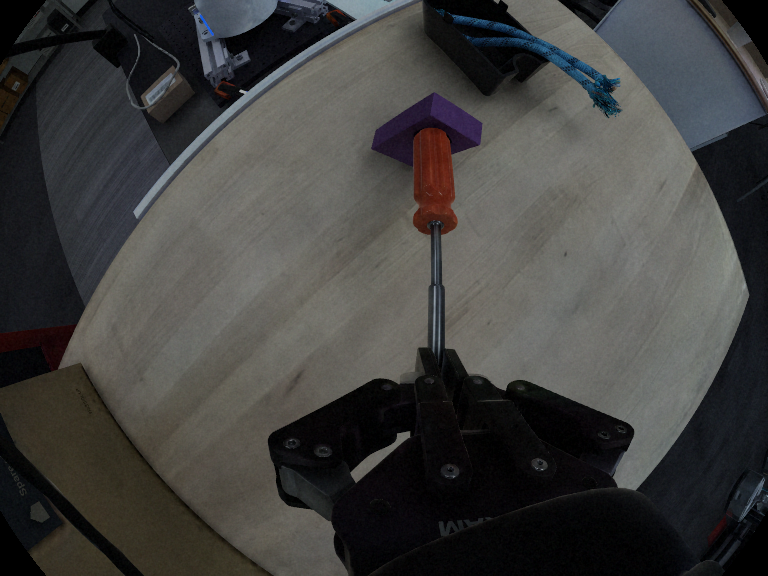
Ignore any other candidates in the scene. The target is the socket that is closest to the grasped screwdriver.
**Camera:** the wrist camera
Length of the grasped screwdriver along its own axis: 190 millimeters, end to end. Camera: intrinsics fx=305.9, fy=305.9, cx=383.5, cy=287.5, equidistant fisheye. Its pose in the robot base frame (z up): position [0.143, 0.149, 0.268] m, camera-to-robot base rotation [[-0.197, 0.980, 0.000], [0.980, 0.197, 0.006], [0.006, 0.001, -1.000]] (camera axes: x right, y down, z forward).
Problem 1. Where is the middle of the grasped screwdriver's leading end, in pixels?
(431, 138)

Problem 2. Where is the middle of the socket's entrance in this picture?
(432, 138)

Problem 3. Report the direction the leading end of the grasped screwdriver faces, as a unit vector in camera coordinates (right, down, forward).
[0.05, -0.94, 0.34]

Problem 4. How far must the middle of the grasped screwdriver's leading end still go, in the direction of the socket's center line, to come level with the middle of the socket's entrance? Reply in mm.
4 mm

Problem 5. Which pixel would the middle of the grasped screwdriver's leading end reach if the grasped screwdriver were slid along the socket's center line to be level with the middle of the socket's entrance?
(432, 133)

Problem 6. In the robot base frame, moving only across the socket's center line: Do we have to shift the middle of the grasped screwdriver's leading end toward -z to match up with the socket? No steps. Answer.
Yes

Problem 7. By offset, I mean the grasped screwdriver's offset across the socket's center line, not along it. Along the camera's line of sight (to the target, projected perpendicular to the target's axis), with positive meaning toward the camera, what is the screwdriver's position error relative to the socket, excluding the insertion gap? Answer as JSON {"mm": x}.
{"mm": 8}

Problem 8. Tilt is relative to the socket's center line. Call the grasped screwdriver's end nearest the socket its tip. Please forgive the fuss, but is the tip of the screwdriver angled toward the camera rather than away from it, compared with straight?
No

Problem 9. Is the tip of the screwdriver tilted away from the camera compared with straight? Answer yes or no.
yes

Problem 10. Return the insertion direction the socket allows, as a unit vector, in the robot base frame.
[-1.00, 0.00, 0.00]

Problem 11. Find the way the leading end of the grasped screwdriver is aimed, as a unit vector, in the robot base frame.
[-0.93, -0.13, -0.34]

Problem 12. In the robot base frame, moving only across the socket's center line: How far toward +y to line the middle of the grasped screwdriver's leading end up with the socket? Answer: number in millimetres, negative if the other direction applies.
1

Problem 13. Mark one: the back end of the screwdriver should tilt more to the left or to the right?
left

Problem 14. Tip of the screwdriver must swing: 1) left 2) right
2

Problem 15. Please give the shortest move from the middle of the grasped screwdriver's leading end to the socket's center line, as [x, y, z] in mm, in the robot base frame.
[0.0, 1.5, -7.7]

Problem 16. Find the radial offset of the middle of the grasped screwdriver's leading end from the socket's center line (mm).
8
